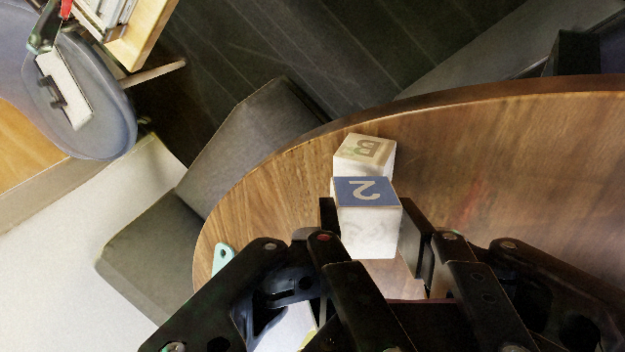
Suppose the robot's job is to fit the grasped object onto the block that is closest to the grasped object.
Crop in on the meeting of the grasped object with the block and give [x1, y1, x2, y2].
[290, 120, 440, 270]
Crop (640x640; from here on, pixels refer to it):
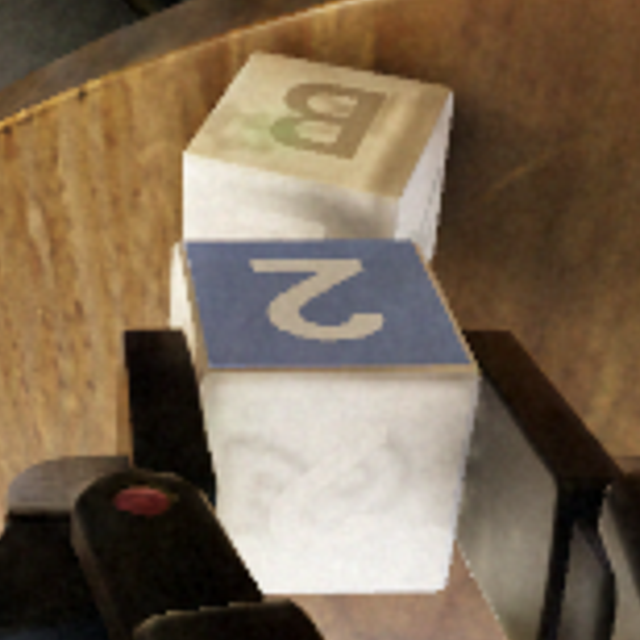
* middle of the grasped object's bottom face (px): [286, 341]
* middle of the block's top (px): [283, 267]
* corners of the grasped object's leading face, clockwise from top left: [173, 235], [418, 235], [390, 439], [162, 441]
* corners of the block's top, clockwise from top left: [179, 152], [402, 199], [382, 378], [179, 326]
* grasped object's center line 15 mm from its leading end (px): [306, 411]
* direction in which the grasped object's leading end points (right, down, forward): [-0.05, -0.47, 0.88]
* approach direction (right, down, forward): [0.40, -0.56, 0.73]
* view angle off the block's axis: 40°
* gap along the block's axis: 15.6 mm
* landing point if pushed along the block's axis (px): [322, 269]

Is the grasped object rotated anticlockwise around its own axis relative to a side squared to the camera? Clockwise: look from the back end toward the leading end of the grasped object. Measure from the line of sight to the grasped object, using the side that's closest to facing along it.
no

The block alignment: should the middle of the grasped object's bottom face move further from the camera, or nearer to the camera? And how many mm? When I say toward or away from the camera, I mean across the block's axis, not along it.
further, 2.9 mm

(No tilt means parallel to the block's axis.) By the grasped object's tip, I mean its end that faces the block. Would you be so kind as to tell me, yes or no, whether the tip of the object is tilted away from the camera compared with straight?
Yes

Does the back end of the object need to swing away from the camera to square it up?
Yes

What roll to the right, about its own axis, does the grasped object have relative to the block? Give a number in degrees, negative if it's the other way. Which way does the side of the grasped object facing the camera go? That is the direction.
2

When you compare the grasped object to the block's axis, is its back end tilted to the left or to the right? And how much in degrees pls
right, 22°

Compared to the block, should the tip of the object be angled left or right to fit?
Right.
